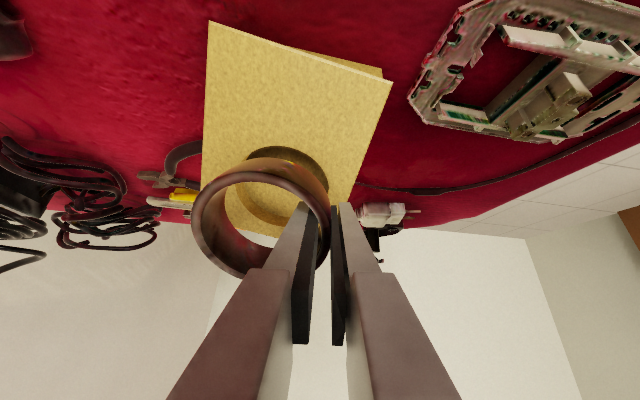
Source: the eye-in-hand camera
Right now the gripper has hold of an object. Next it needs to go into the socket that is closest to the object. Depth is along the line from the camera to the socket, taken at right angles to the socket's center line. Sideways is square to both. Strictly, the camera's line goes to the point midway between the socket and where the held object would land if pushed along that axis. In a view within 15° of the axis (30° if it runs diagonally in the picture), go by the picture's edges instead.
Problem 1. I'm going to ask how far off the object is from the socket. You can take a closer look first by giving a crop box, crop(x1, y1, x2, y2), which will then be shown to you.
crop(190, 120, 370, 300)
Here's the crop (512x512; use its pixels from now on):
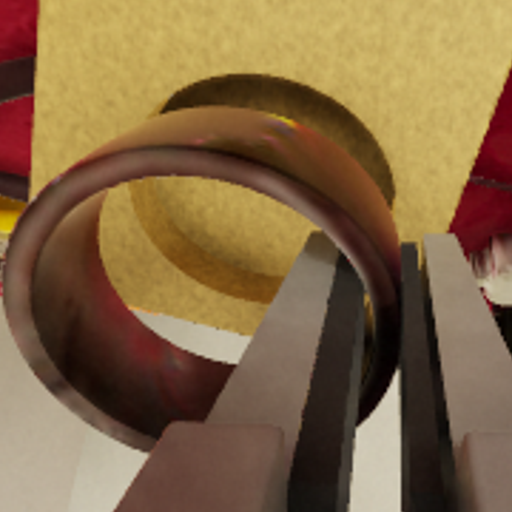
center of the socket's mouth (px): x=261, y=198
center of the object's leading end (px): x=236, y=257
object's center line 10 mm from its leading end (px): x=218, y=293
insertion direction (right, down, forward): [0.04, -0.44, 0.90]
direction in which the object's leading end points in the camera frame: [0.03, -0.40, 0.92]
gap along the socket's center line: 25 mm
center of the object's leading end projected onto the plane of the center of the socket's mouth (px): x=270, y=186

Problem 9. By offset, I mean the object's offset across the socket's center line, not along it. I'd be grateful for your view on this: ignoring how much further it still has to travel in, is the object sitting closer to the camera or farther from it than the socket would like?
closer

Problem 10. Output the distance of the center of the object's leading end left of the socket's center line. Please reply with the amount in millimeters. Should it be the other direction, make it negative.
0

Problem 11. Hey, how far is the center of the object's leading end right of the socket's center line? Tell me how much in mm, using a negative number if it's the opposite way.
0

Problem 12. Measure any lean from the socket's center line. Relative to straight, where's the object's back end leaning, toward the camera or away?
It's leaning toward the camera.

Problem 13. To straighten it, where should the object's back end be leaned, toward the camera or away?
It should be leaned away from the camera.
